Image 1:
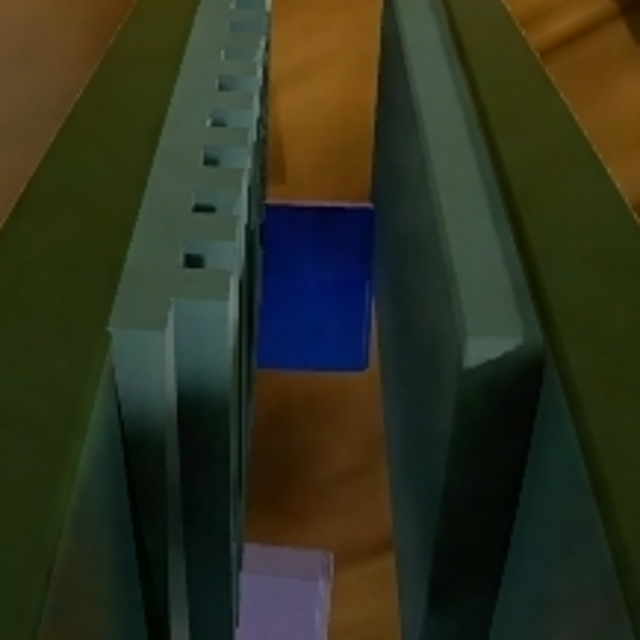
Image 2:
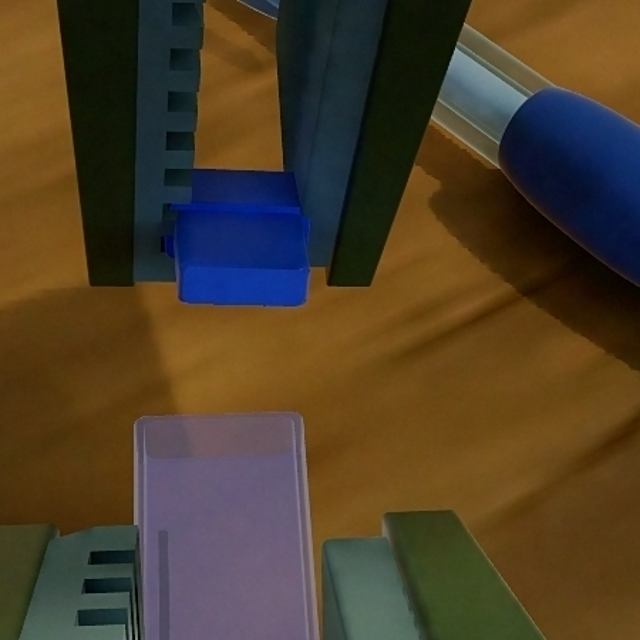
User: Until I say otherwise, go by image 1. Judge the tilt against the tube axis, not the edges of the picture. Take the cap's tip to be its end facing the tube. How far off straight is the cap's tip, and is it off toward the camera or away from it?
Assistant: 11°, toward the camera

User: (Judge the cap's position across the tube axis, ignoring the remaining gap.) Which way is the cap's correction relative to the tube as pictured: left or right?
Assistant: Left

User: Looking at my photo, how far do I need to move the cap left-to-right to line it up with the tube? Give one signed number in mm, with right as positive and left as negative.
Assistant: -2.3 mm

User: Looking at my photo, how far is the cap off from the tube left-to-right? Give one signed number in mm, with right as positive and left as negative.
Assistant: +2.3 mm

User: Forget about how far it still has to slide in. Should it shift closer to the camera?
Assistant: Yes

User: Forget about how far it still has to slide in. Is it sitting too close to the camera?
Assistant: No

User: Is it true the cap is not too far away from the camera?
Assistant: No
